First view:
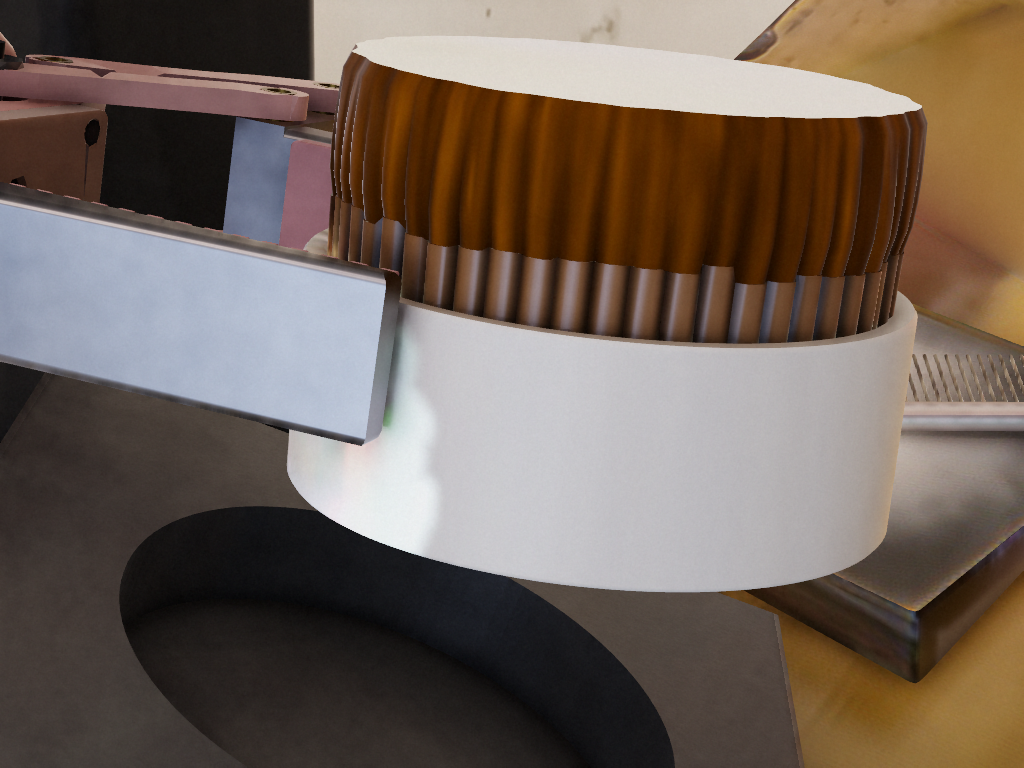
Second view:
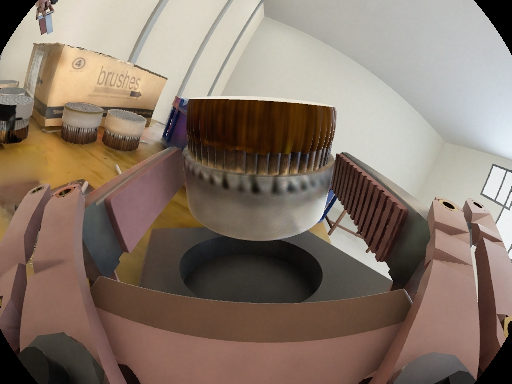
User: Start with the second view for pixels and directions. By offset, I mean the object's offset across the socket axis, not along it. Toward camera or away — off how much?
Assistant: 13.8 mm away from the camera.

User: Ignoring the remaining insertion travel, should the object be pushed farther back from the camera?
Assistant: No.

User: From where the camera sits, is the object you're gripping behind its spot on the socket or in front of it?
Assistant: Behind

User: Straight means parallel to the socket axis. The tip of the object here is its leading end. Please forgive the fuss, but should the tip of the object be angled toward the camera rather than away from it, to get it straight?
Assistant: Yes

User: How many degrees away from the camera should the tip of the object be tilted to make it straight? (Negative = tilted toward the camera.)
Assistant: -18°

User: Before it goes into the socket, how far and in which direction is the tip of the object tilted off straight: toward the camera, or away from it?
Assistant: 18° away from the camera
